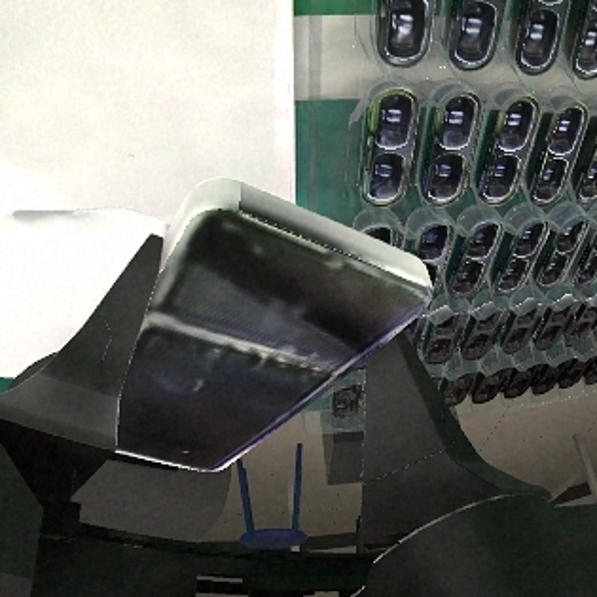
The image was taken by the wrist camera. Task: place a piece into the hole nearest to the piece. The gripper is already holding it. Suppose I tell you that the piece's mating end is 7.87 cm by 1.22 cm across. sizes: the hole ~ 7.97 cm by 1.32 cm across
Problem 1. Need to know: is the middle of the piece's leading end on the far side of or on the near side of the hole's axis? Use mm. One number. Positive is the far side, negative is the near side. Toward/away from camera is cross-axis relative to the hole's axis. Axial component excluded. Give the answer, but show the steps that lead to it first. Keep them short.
Leading end at (146, 449), hole at (111, 449)
Gap along the axis ≈ 35.4 mm
Pushed straight in, it lands at (137, 471)
Its miss has a component of 11.1 px to the near side
Scale that way ≈ 1.58 px/mm
Offset = 11.1 / 1.58 = 7.0 mm
Final answer: -7.0

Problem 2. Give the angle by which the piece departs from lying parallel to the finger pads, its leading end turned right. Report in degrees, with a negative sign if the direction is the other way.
1

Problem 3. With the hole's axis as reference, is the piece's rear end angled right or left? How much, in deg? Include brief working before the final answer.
Leading end at (146, 449)
50 mm back along its center line: (179, 413)
If it were straight, that would be at (165, 408)
The difference has a component of 15.2 px right
At about 2.35 px/mm, that's 15.2 / 2.35 = 6.5 mm
Its rear end leans asin(6.5 / 50) = 7° that way, so its leading end points left
Final answer: Right, 7°

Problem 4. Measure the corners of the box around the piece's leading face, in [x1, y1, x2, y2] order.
[79, 422, 209, 472]

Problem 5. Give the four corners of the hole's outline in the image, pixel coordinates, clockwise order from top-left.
(46, 424), (179, 451), (178, 471), (41, 444)

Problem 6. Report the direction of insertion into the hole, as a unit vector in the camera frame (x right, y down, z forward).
[-0.39, 0.69, 0.61]

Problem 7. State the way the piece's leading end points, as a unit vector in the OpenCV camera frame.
[-0.50, 0.64, 0.58]

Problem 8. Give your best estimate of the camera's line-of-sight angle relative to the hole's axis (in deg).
22°

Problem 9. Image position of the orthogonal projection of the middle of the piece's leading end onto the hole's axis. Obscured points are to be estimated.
(118, 425)
